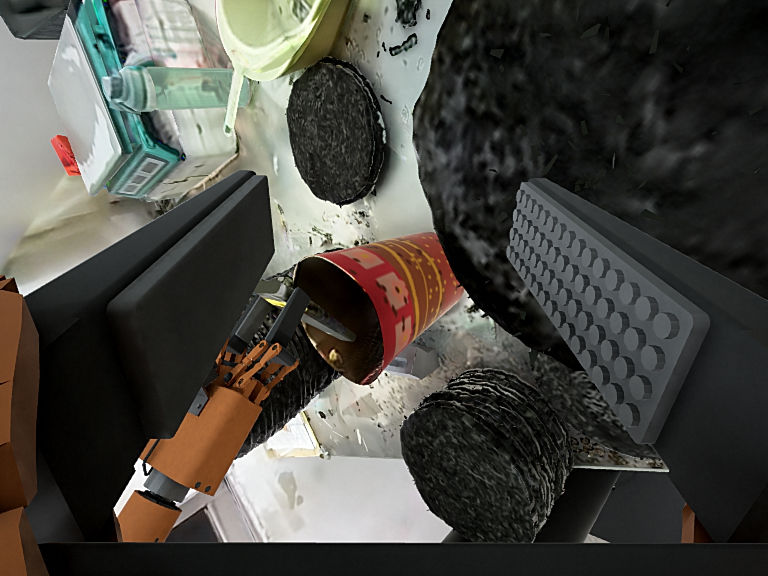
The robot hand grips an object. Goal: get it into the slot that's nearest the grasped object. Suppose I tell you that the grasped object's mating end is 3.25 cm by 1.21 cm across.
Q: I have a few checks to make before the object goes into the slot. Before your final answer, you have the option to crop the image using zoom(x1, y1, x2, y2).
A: zoom(300, 250, 490, 440)
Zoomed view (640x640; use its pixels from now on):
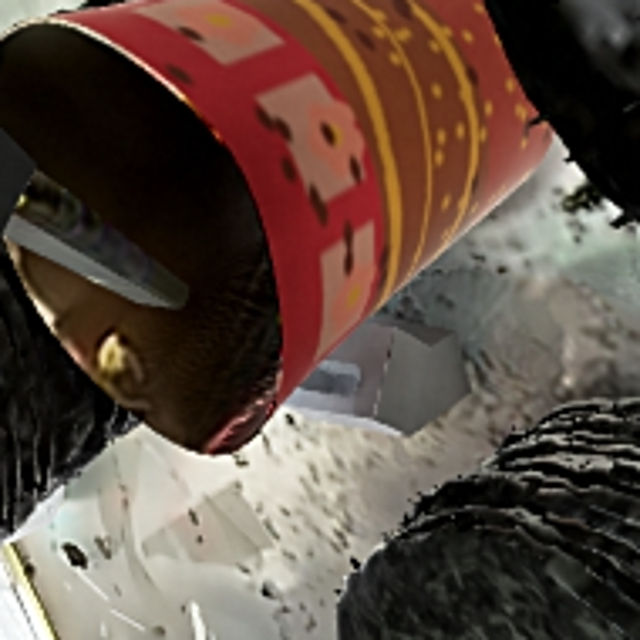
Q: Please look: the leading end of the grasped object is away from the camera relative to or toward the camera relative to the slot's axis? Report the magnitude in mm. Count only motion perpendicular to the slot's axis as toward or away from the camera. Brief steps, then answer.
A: Leading end at (160, 293), slot at (327, 376)
Gap along the axis ≈ 134.7 mm
Pushed straight in, it lands at (347, 384)
Its miss has a component of 21.8 px toward the camera
Scale that way ≈ 1.73 px/mm
Offset = 21.8 / 1.73 = 12.6 mm
So: toward, 12.6 mm
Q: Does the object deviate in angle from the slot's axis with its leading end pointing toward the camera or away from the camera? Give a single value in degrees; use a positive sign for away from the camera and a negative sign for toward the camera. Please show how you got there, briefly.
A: Leading end at (160, 293)
50 mm back along its center line: (83, 245)
If it were straight, that would be at (73, 250)
The difference has a component of 6.3 px toward the camera
At about 1.81 px/mm, that's 6.3 / 1.81 = 3.5 mm
Its tail end leans asin(3.5 / 50) = 4° that way, so its leading end points away from the camera
So: +4
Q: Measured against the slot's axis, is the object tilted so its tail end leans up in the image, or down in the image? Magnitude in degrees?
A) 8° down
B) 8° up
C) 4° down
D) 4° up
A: D
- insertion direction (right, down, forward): [0.58, 0.40, 0.72]
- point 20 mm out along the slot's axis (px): (302, 365)
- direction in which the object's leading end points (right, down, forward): [0.50, 0.44, 0.75]
